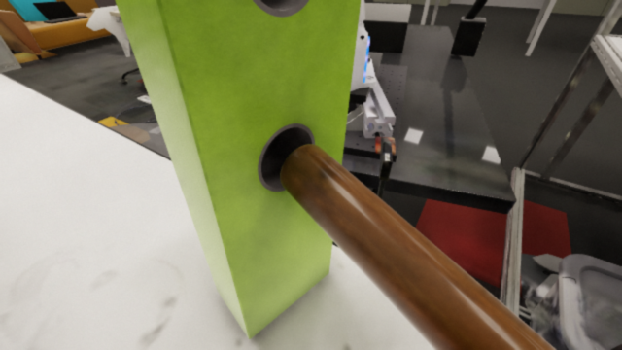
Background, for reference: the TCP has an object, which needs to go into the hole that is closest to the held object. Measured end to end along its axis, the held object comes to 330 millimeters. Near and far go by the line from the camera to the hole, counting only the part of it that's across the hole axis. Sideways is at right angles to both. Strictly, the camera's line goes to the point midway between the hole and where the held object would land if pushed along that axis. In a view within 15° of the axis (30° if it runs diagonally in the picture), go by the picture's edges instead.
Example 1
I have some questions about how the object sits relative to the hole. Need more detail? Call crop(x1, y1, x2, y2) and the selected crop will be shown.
crop(190, 0, 490, 300)
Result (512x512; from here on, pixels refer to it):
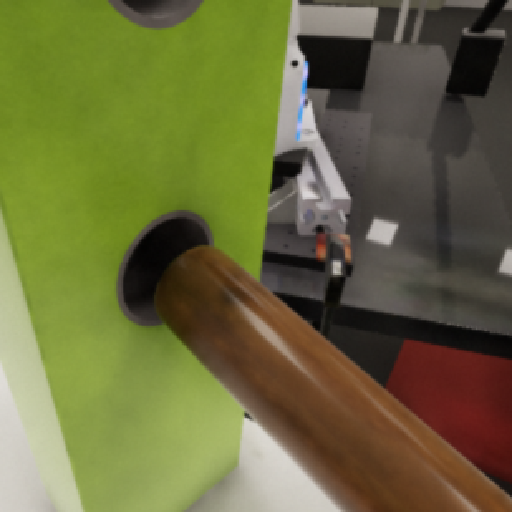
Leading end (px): (186, 280)
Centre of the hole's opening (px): (168, 271)
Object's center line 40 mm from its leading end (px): (361, 450)
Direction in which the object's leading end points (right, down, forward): [-0.60, -0.58, 0.56]
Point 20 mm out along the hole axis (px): (249, 327)
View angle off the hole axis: 49°
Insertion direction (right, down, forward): [-0.67, -0.47, 0.58]
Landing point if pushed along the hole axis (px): (174, 272)
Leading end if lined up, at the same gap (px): (180, 279)
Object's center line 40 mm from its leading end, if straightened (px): (386, 417)
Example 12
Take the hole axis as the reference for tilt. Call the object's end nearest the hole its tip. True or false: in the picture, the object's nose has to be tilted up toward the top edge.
False
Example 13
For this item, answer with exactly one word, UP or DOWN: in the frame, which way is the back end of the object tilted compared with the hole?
DOWN
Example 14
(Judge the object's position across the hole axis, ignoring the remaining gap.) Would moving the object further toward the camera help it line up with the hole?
Yes
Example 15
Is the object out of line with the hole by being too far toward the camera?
No
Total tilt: 8°
